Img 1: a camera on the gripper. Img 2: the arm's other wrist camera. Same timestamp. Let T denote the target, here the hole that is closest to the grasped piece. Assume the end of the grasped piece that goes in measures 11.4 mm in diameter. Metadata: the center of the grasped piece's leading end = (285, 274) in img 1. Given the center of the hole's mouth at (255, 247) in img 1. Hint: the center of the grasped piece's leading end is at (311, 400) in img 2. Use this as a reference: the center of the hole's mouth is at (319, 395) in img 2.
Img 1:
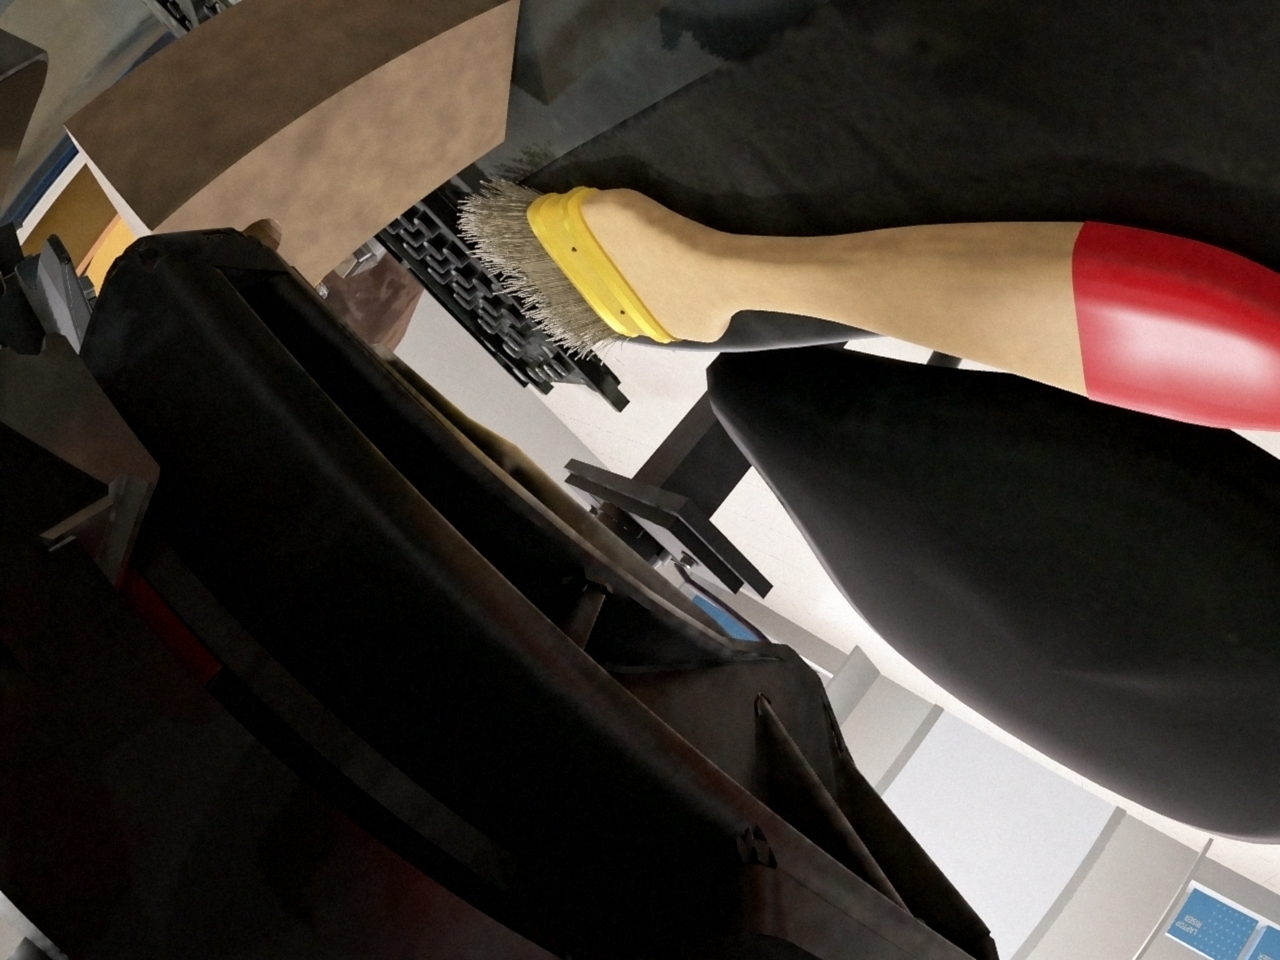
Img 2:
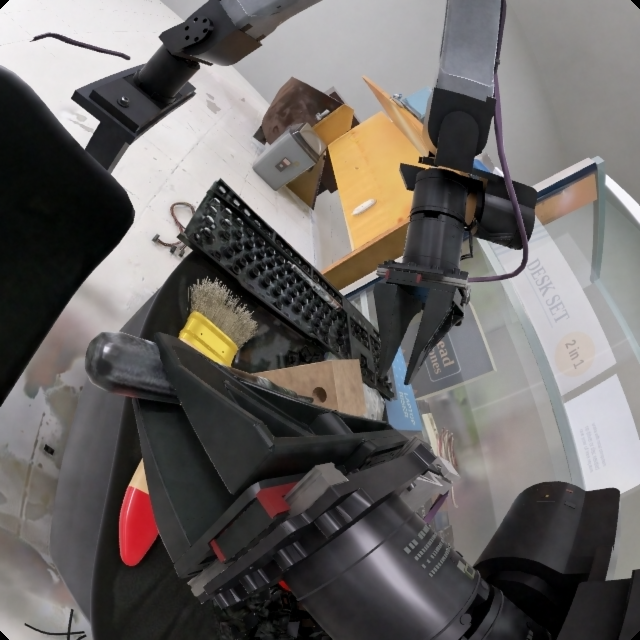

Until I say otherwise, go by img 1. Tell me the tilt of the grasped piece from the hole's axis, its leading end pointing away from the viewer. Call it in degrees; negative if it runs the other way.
-10
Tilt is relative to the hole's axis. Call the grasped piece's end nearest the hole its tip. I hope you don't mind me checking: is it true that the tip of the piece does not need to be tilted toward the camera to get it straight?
Yes
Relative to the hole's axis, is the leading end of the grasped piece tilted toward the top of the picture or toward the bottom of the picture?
Up
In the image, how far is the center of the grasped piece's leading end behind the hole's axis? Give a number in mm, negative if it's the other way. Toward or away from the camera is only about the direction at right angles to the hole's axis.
-2.4
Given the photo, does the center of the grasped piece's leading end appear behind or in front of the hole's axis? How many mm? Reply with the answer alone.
2.4 mm in front
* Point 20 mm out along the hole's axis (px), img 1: (315, 305)
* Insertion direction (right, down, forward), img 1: [-0.76, -0.65, -0.01]
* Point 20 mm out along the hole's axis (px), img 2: (304, 398)
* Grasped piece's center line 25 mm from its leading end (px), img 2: (290, 397)
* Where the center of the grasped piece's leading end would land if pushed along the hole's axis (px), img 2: (320, 398)
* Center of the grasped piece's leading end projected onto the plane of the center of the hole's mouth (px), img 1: (250, 241)
